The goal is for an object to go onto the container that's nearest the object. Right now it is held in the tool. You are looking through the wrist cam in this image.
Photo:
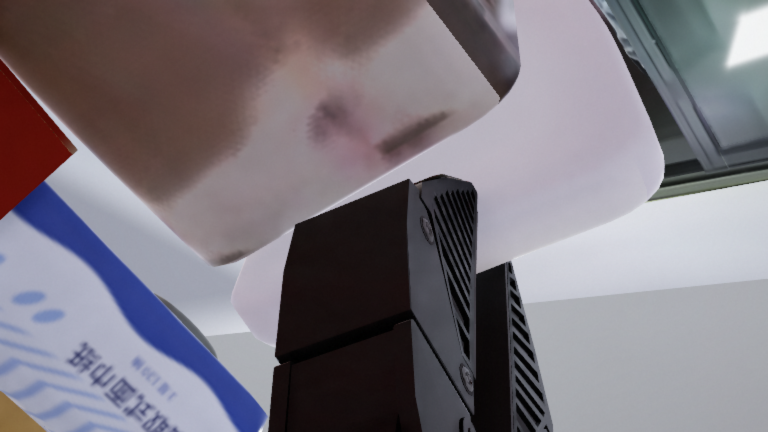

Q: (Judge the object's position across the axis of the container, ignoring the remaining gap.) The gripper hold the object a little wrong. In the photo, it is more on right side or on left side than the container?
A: Right side

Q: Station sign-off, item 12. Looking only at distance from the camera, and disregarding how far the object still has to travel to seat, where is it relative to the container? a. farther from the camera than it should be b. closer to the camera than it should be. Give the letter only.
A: b

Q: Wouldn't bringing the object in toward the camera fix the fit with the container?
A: No

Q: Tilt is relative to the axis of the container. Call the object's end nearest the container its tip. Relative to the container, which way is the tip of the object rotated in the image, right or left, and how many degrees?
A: Right, 7.9 degrees

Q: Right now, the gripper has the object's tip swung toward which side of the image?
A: Right
